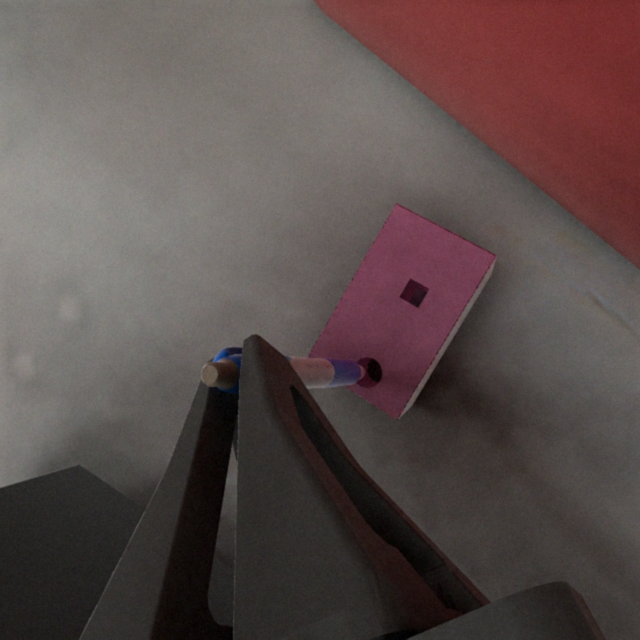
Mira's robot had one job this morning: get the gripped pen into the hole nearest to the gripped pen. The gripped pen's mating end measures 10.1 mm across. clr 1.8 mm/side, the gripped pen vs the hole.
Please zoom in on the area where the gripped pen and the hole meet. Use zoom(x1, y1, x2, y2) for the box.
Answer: zoom(320, 310, 420, 410)
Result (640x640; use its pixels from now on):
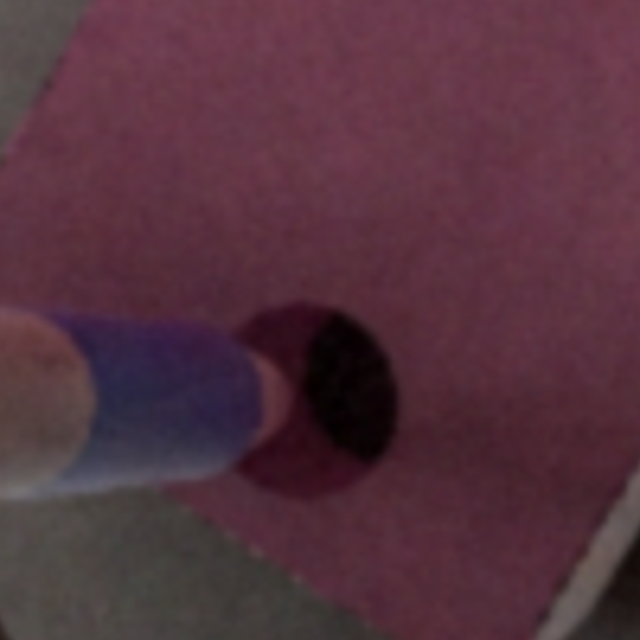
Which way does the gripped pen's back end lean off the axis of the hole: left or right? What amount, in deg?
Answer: left, 2 deg
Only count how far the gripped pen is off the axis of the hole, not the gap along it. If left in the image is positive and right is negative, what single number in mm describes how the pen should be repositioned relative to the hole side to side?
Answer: -2 mm
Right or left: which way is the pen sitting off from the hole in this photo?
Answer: left
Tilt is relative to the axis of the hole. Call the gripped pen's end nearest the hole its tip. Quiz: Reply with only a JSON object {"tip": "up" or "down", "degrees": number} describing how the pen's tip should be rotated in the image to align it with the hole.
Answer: {"tip": "up", "degrees": 3}
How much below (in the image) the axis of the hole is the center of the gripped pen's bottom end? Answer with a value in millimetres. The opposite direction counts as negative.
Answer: 0
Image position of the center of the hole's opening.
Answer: (301, 401)
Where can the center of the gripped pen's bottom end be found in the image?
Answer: (262, 398)
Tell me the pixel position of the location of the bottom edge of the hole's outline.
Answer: (301, 500)
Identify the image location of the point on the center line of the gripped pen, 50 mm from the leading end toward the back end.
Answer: (60, 399)
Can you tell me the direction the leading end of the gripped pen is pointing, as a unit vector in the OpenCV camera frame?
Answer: [0.30, 0.09, 0.95]
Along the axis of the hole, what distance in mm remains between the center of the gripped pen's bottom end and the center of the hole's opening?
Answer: Hard to tell from nearly end-on: probably 0 to 18 mm. A side view would help.
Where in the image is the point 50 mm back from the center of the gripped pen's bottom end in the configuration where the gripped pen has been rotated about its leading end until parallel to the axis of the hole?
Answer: (87, 438)
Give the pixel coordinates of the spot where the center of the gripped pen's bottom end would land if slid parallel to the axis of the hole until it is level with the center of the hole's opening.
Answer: (271, 396)
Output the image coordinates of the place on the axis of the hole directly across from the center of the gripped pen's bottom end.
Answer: (293, 403)
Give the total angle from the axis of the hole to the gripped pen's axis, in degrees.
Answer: 3 deg
